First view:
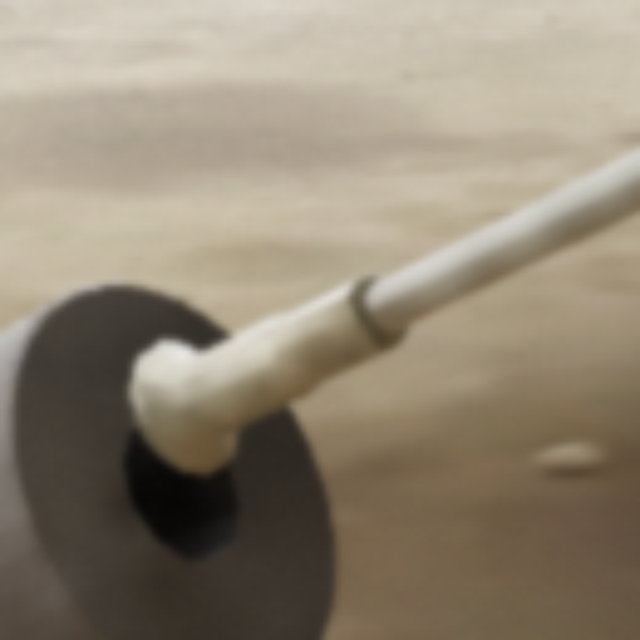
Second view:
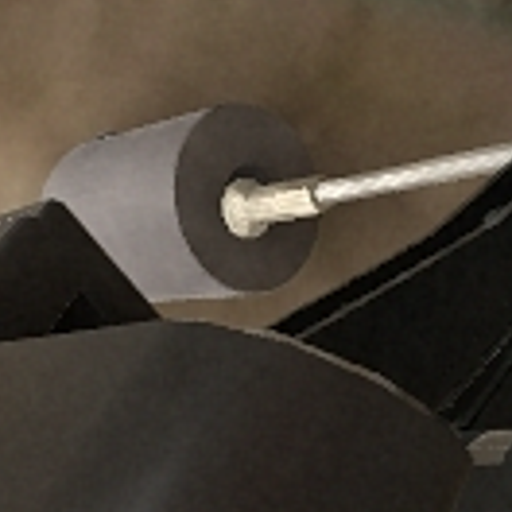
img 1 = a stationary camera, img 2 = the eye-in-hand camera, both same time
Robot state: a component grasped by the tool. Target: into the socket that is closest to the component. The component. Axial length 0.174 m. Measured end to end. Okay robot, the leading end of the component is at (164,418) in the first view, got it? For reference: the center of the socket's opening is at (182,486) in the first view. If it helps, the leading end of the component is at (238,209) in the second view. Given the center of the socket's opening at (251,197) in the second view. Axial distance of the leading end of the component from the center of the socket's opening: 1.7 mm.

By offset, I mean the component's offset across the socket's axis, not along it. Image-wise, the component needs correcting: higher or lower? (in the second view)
Higher
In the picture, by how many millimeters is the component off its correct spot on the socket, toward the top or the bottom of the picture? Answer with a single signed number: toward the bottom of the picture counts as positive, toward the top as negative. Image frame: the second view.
+1.6 mm
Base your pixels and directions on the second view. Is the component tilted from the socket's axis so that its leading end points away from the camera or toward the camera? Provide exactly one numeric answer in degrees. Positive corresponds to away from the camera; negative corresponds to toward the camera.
0
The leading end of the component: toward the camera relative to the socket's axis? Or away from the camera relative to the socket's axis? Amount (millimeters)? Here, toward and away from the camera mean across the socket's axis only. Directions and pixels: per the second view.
Toward, 4.4 mm
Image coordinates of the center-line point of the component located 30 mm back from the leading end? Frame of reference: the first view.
(542,229)
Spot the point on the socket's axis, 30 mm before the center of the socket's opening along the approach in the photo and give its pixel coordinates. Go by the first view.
(554,310)
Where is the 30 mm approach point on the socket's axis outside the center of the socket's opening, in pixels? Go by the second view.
(393,171)
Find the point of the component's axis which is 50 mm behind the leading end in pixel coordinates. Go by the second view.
(504,156)
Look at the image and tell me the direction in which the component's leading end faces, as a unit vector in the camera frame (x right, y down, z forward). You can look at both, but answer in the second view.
[-0.65, 0.20, 0.73]
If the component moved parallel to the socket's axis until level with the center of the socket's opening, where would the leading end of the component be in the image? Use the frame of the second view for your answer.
(231,210)
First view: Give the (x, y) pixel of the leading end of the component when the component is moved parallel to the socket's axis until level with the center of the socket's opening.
(146,427)
